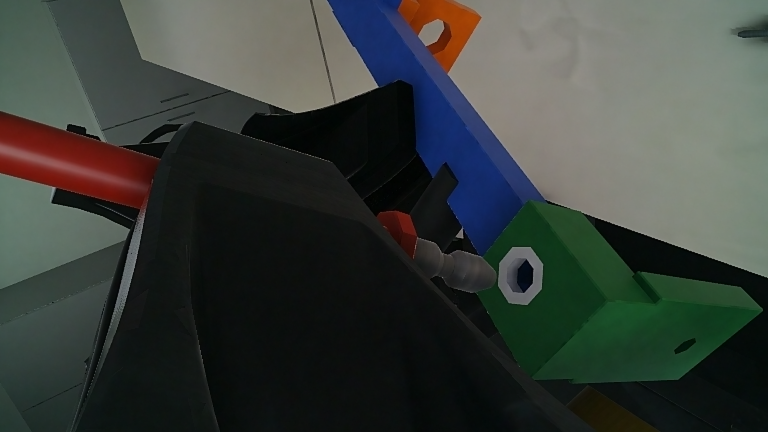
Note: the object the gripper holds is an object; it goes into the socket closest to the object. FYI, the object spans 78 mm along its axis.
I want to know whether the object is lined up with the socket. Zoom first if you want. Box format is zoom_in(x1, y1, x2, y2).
zoom_in(360, 80, 700, 420)
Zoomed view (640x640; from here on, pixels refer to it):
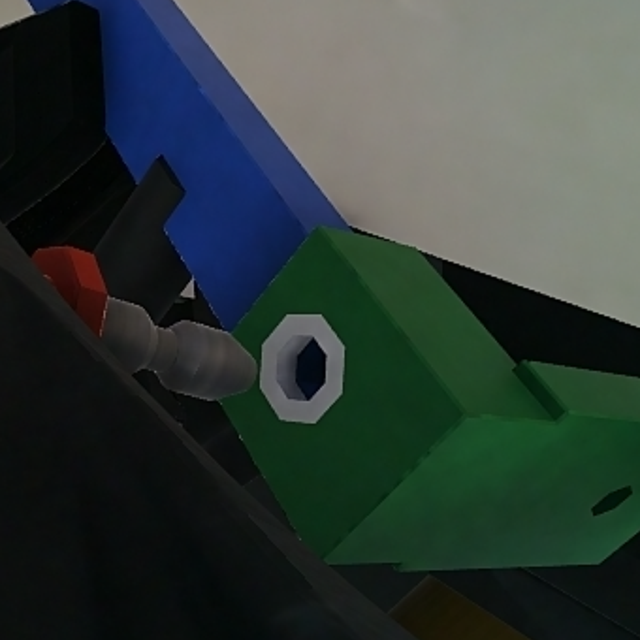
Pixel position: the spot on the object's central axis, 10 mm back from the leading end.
(154, 348)
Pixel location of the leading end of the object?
(246, 374)
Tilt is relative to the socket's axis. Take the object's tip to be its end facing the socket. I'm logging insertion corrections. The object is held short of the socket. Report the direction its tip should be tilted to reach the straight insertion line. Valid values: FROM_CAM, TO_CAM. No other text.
FROM_CAM
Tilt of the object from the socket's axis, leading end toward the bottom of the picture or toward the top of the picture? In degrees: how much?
Down, 7°
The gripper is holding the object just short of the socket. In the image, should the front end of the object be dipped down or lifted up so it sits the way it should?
up
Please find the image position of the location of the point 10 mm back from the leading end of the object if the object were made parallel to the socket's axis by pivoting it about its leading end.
(159, 364)
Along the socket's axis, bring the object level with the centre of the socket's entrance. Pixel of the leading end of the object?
(374, 388)
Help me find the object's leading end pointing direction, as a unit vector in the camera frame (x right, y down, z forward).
[0.85, 0.26, 0.46]
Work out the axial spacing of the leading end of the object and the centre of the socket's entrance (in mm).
17.2 mm
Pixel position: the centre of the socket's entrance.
(301, 368)
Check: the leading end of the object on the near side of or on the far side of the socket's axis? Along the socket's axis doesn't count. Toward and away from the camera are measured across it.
Near side
